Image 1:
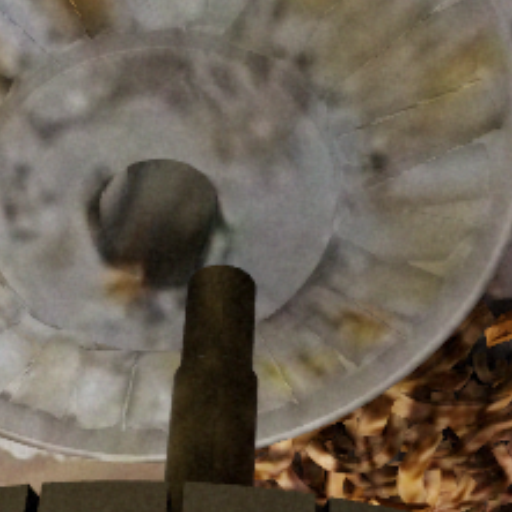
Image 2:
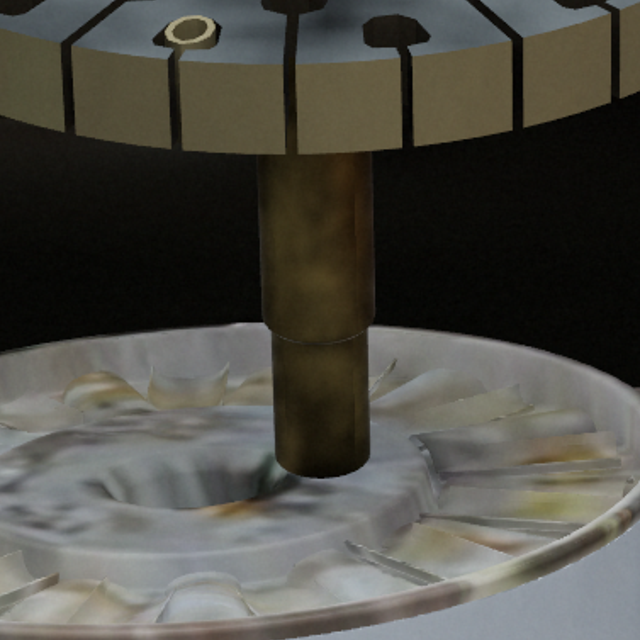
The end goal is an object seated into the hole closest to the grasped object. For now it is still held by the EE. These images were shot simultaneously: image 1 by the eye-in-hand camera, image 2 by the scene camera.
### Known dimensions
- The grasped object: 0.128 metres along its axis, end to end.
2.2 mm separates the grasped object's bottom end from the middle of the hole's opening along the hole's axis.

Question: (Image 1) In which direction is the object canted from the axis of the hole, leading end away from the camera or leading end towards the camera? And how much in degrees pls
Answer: towards, 9°
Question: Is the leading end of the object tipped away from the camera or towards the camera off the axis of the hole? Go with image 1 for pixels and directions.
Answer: towards
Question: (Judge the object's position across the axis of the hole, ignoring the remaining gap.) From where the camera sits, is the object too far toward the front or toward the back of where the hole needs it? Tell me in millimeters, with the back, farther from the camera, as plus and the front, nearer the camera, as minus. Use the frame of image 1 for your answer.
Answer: +15 mm
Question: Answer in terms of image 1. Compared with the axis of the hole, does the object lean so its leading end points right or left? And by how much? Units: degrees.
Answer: right, 8°
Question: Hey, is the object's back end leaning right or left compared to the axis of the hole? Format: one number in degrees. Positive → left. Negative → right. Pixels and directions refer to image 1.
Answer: 8
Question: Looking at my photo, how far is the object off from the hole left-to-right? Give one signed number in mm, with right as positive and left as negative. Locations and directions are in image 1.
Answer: +10 mm
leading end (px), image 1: (221, 287)
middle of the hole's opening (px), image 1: (159, 222)
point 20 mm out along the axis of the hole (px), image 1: (164, 294)
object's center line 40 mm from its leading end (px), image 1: (210, 467)
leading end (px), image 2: (322, 455)
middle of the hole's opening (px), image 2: (194, 476)
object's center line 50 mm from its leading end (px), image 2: (313, 130)
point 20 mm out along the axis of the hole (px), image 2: (184, 338)
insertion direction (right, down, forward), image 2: [0.07, 0.95, 0.30]
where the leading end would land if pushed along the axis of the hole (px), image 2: (323, 470)
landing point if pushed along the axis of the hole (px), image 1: (221, 279)
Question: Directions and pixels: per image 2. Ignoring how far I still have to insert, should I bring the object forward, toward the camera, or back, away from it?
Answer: I should bring it back.
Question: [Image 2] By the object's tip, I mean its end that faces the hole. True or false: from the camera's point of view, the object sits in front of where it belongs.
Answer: True
